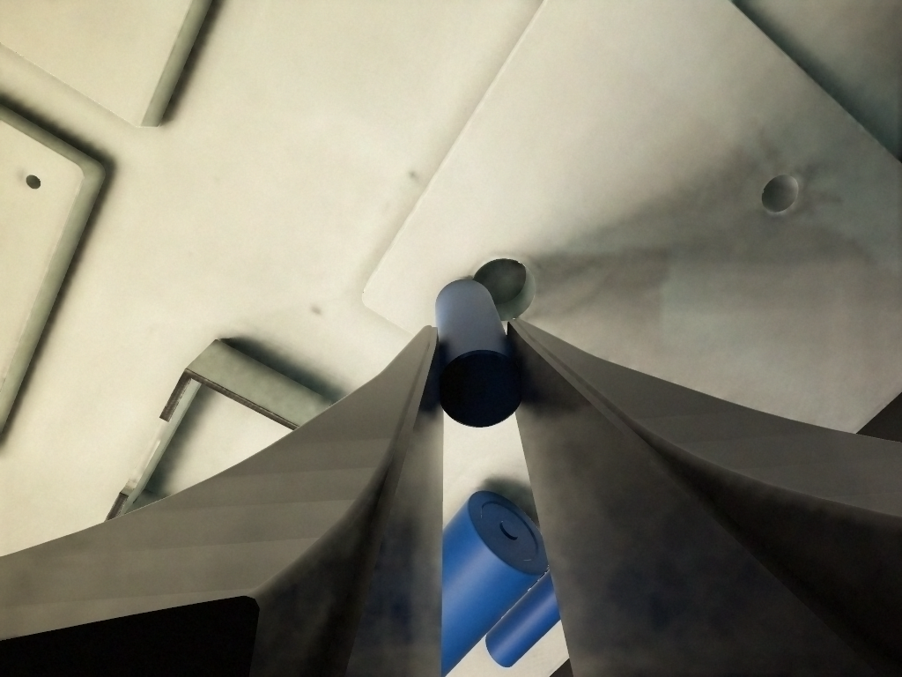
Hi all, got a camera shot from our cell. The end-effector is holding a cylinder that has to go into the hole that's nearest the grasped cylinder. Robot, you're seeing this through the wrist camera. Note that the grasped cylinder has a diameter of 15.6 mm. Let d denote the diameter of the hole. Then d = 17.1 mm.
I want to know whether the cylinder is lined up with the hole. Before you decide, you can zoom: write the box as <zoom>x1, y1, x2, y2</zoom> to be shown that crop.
<zoom>380, 180, 630, 430</zoom>
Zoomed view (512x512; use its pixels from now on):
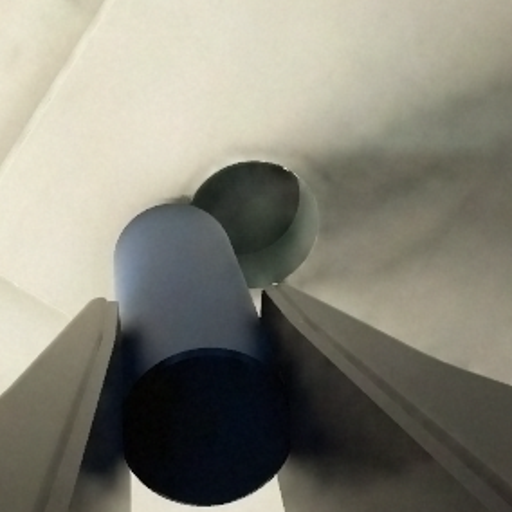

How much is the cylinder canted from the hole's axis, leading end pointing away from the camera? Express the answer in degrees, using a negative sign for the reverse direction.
+1.0
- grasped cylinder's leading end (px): (172, 259)
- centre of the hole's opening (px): (251, 226)
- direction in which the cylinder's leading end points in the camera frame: [-0.04, -0.36, 0.93]

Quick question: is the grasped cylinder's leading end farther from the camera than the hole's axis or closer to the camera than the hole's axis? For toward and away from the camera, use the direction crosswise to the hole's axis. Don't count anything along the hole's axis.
farther
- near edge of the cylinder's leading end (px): (155, 204)
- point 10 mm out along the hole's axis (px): (262, 250)
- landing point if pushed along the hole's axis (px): (172, 257)
